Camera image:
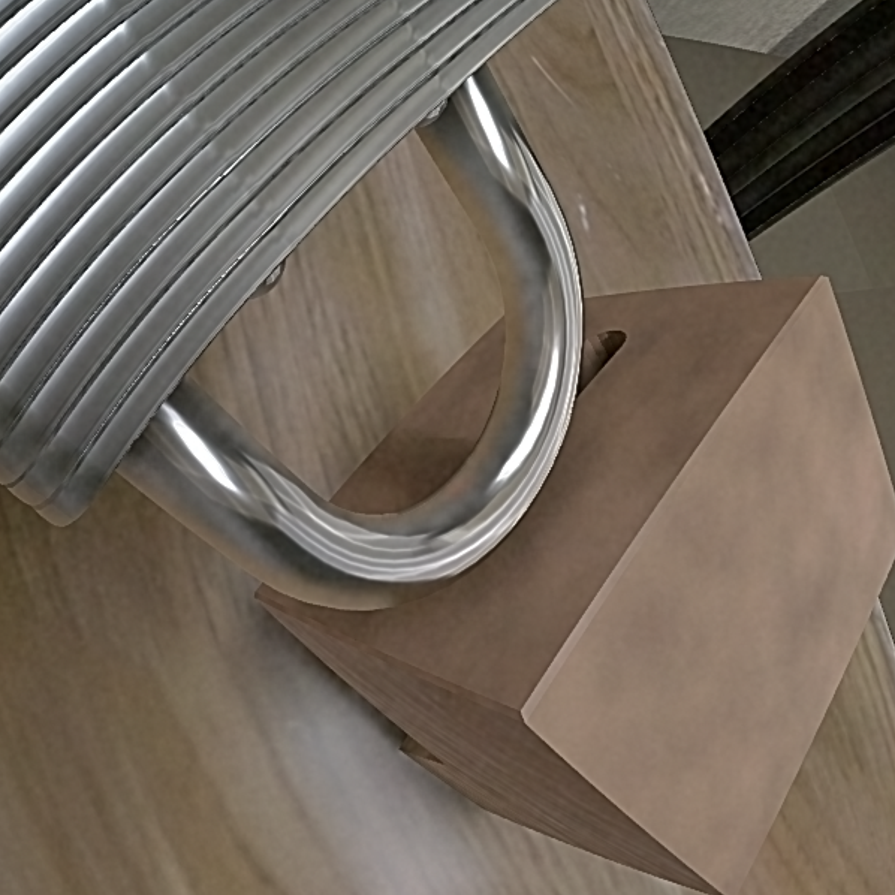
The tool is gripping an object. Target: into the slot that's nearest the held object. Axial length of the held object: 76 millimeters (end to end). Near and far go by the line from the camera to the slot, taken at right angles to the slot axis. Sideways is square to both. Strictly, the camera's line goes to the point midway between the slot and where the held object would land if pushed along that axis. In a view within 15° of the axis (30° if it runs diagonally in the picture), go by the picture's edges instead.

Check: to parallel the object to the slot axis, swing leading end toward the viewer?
Yes
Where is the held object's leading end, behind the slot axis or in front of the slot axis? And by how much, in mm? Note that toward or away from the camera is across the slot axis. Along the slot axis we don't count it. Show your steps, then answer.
Leading end at (524, 495), slot at (516, 440)
Gap along the axis ≈ 2.1 mm
Pushed straight in, it lands at (535, 510)
Its miss has a component of 68.0 px toward the viewer
Scale that way ≈ 4.43 px/mm
Offset = 68.0 / 4.43 = 15.3 mm
=> In front, 15.3 mm
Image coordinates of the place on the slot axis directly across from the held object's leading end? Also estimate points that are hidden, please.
(507, 426)
